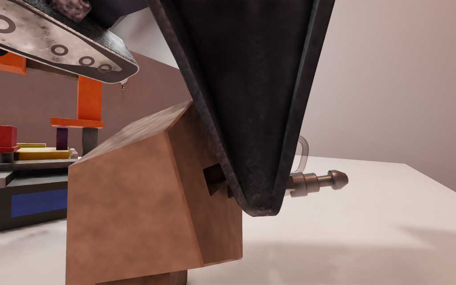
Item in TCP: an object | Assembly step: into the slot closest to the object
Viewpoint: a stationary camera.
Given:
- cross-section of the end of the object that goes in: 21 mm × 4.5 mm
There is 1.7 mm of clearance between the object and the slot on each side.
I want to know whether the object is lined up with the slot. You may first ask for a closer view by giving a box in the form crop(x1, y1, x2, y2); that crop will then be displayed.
crop(180, 85, 380, 285)
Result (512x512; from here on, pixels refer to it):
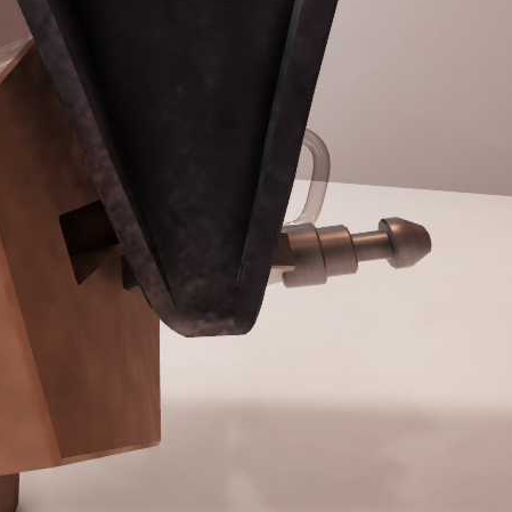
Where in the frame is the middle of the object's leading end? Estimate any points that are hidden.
[131, 276]
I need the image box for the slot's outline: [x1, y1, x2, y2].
[57, 193, 128, 286]
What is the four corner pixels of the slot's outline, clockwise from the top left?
[57, 216], [114, 193], [128, 240], [77, 286]
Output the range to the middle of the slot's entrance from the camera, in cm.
6.2 cm
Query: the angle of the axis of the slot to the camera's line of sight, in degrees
71°
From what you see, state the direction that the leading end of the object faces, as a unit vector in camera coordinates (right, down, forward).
[-0.95, 0.19, 0.24]
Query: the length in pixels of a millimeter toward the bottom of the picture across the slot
7.4
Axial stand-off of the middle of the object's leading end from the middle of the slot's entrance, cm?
0.2 cm
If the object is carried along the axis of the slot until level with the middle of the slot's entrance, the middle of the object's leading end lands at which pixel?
[117, 280]
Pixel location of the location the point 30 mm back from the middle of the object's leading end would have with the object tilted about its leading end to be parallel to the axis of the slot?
[360, 220]
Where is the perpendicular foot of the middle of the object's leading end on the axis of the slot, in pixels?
[113, 227]
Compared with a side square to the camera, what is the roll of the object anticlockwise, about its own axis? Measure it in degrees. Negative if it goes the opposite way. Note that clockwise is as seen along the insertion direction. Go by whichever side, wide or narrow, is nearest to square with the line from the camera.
-10
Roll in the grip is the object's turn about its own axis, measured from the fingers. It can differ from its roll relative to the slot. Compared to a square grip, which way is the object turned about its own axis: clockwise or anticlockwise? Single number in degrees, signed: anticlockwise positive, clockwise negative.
-25
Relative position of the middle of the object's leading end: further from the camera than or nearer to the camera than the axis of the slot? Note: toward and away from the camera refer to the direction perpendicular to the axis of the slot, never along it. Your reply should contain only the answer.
further
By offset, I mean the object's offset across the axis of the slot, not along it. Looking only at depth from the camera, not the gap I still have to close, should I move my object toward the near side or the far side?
Toward the near side.
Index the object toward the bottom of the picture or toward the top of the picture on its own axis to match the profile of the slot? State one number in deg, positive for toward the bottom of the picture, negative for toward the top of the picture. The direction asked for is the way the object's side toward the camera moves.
24
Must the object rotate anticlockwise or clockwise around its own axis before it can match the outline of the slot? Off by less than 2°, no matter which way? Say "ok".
anticlockwise
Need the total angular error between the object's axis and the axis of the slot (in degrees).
6°
